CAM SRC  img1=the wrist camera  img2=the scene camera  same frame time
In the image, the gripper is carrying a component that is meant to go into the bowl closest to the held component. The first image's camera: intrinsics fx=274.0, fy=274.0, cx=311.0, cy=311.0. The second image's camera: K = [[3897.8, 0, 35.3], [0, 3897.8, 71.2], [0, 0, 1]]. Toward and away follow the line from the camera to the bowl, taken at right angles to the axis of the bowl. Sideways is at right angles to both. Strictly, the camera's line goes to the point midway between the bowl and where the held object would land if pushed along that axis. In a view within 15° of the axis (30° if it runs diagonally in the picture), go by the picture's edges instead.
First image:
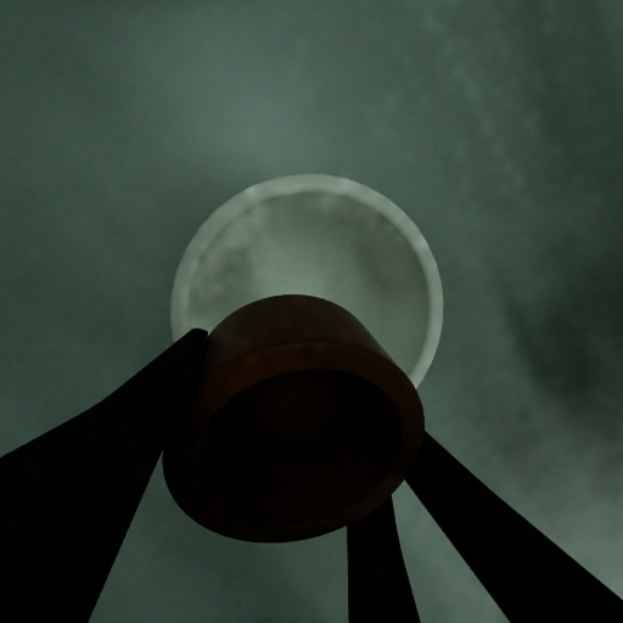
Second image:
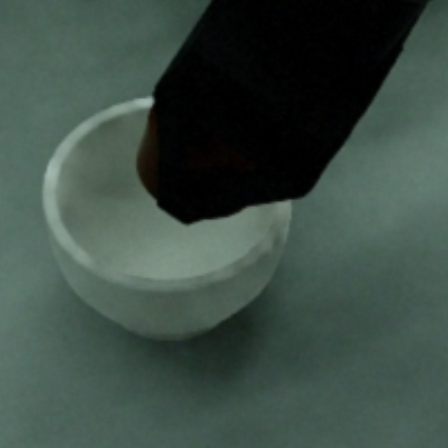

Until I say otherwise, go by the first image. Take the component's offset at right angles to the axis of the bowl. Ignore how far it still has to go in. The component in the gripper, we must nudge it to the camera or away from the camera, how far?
To the camera, 6.6 mm.
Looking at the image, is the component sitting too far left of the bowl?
Yes
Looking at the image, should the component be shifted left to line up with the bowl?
No
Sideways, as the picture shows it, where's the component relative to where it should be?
Too far left
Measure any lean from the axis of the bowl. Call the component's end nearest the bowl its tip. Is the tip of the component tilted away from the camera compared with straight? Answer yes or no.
no
